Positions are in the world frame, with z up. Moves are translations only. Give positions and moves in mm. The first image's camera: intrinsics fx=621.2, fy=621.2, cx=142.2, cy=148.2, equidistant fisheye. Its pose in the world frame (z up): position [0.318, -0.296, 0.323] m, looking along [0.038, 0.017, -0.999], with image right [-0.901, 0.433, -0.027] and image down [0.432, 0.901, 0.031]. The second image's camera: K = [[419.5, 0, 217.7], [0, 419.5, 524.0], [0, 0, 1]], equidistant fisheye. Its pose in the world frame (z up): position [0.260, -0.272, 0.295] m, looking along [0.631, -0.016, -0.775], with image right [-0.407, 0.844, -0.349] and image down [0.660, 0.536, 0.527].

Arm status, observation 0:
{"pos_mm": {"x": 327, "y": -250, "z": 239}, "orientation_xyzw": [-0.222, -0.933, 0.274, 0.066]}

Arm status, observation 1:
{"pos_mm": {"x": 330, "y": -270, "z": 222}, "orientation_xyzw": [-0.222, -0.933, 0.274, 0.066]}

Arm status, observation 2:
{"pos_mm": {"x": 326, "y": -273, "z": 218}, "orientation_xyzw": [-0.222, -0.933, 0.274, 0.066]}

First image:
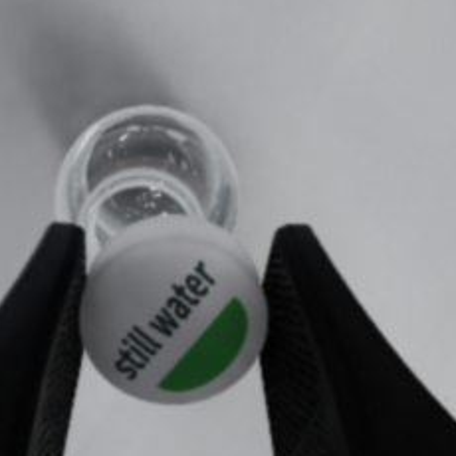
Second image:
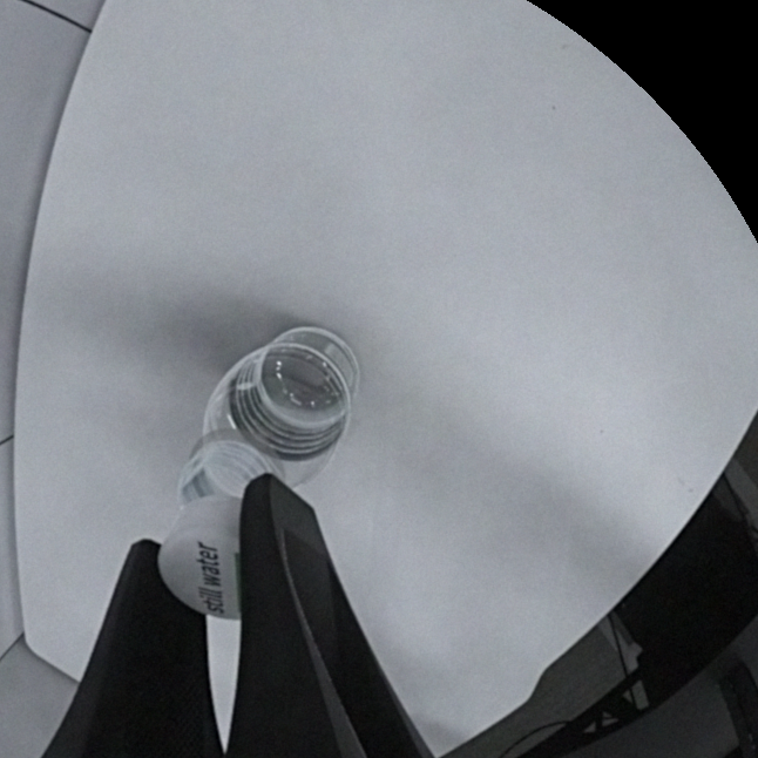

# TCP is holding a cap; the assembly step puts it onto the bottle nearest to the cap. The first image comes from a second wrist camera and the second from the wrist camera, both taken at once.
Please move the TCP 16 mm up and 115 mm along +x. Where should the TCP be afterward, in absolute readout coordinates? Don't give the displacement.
{"x": 441, "y": -273, "z": 234}
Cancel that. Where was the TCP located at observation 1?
{"x": 330, "y": -270, "z": 222}
